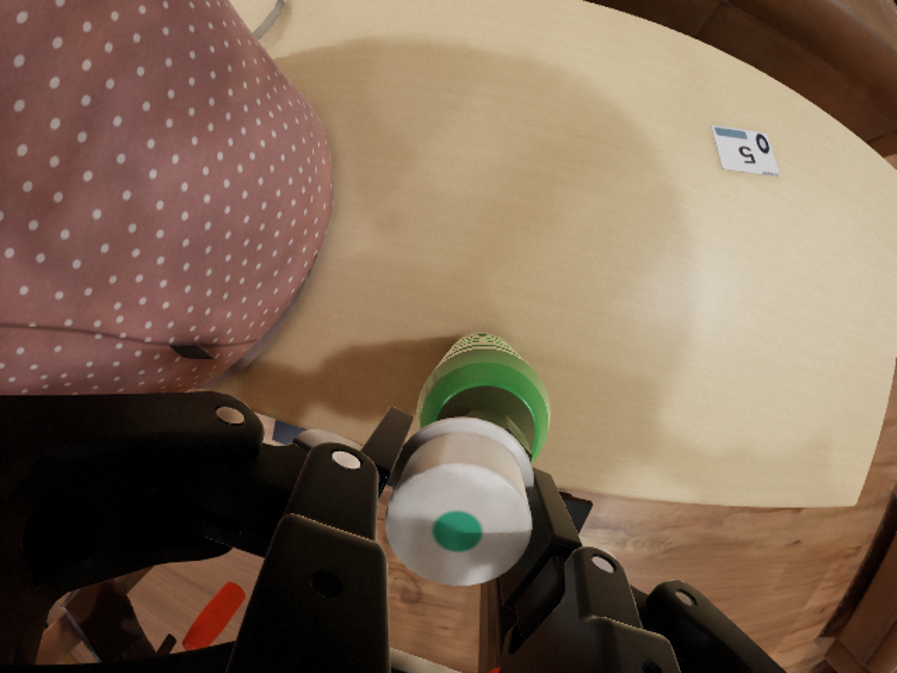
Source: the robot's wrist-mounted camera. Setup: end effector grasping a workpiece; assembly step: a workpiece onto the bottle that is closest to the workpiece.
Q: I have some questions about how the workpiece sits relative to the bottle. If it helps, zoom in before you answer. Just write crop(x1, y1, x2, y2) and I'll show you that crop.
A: crop(350, 340, 600, 590)
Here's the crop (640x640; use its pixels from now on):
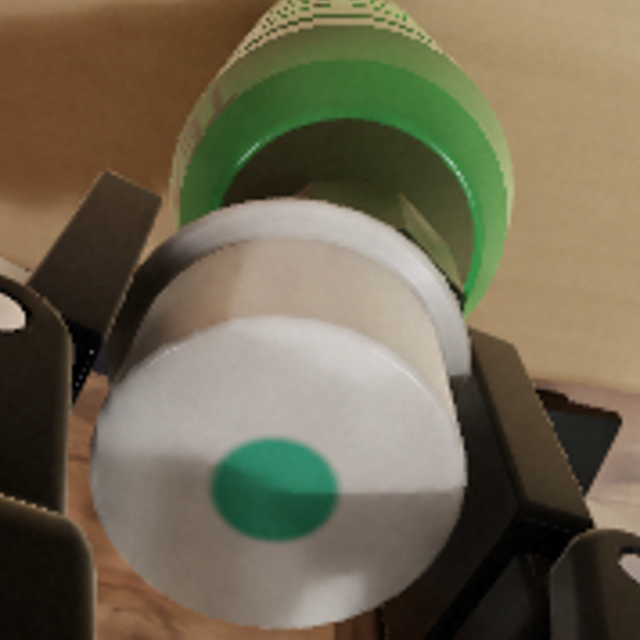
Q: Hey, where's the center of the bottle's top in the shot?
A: x=348, y=332
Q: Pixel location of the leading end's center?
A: x=287, y=367
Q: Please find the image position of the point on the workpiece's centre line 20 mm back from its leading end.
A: x=275, y=469
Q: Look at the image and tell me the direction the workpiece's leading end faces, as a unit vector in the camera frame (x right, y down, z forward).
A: [0.08, -0.06, 0.99]
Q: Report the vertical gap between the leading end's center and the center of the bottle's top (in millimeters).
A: 19.5 mm
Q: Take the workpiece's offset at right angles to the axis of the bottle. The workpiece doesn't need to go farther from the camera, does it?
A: Yes, it does.
